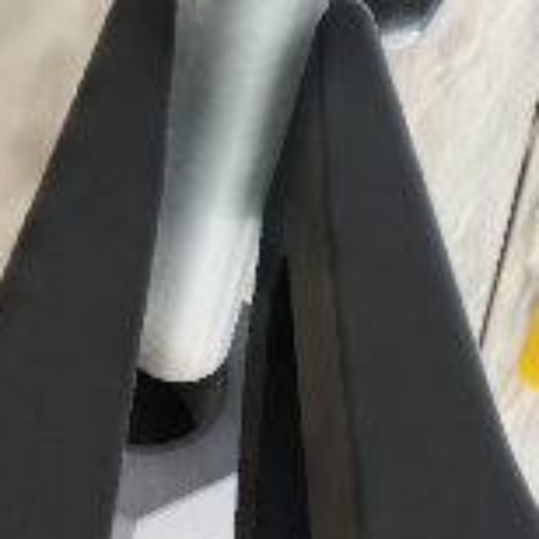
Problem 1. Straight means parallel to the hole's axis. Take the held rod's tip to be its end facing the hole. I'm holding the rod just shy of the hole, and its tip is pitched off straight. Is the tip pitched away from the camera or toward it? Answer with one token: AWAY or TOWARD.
TOWARD
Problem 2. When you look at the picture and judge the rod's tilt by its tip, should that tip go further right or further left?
The tip should go further left.
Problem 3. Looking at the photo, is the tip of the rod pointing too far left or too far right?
It's pointing too far right.
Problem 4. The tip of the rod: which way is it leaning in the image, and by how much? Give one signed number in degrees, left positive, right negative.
-2°
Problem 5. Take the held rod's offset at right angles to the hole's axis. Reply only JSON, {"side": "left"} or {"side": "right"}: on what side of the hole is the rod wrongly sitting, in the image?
{"side": "right"}
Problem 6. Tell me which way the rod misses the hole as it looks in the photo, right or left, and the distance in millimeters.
Right, 1.8 millimeters
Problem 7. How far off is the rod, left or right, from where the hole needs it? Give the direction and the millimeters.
1.8 mm right
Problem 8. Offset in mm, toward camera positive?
-1.8 mm
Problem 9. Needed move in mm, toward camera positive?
1.8 mm
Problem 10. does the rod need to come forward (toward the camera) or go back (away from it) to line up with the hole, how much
forward, 1.8 mm
